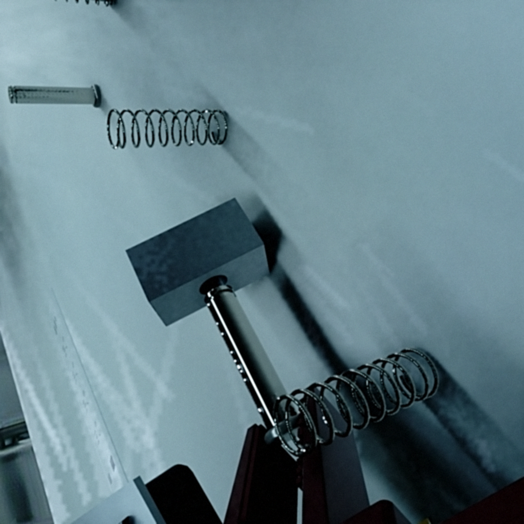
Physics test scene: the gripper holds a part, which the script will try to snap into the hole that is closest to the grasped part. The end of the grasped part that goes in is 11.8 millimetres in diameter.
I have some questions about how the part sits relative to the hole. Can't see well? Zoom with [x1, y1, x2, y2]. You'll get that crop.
[150, 230, 320, 400]
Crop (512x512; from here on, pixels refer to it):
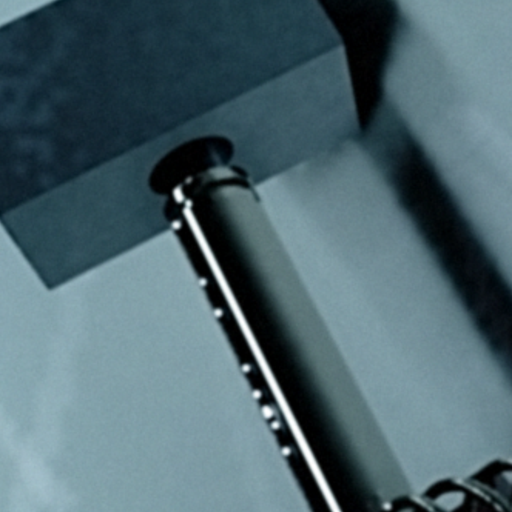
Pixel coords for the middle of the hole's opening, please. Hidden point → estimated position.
(191,166)
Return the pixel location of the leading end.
(205,192)
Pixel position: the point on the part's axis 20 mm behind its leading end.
(270,321)
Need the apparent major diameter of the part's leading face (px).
92
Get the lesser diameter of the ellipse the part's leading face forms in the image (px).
43
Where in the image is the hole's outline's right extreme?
(232,144)
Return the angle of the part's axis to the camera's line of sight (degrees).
62
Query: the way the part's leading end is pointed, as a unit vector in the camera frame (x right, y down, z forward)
[-0.44, -0.76, 0.48]
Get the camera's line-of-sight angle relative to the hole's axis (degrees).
61
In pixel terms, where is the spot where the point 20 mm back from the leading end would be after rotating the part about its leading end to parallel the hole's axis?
(273,319)
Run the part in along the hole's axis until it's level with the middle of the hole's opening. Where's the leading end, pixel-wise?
(181,148)
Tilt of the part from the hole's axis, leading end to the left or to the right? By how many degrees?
1° right
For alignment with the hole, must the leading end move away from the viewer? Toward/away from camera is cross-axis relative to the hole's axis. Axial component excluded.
Yes
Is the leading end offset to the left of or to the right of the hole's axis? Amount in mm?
0.1 mm left
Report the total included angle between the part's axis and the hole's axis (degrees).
1
